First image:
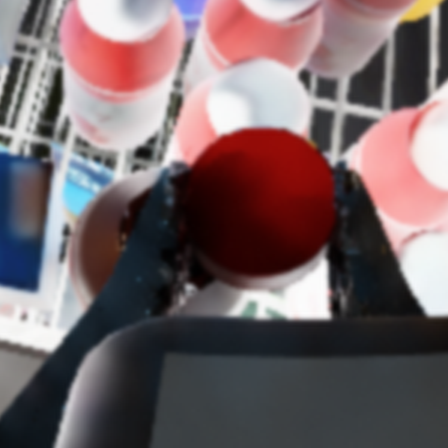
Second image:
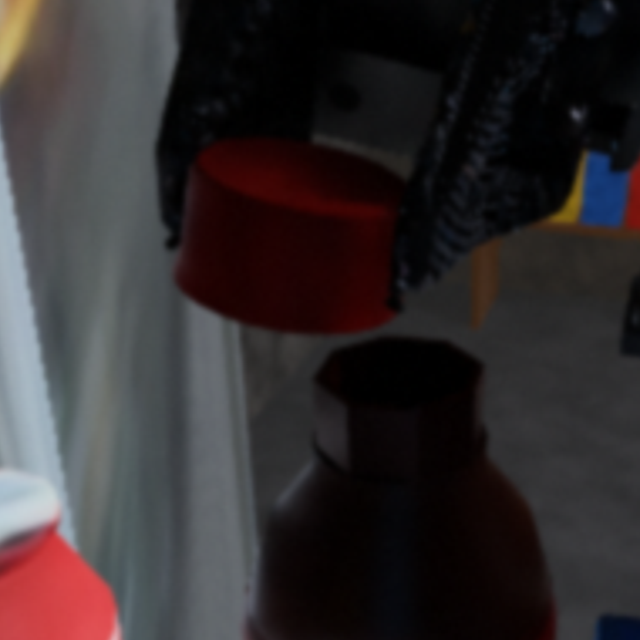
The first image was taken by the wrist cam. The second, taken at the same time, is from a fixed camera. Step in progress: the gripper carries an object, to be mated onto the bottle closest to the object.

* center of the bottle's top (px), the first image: (179, 229)
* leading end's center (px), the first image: (260, 216)
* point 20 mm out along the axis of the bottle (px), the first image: (190, 211)
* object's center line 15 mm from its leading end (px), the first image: (261, 200)
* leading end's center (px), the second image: (291, 282)
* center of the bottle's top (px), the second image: (400, 371)
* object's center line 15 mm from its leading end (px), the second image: (306, 178)
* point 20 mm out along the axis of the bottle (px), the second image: (399, 240)
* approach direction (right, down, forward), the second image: [-0.05, 0.91, 0.42]
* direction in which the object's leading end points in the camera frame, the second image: [-0.24, 0.88, 0.41]
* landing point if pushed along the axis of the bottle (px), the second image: (297, 369)
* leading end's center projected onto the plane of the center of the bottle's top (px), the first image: (247, 227)
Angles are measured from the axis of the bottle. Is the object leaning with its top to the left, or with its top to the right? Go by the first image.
Top to the left
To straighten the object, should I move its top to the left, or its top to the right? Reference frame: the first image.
Top to the right
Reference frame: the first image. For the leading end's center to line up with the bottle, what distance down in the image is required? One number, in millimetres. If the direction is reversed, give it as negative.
+1
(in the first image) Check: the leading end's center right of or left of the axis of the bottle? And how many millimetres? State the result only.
right, 15 mm
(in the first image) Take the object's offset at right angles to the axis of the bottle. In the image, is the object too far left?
No
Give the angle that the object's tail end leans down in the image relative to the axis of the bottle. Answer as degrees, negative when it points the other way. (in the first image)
0
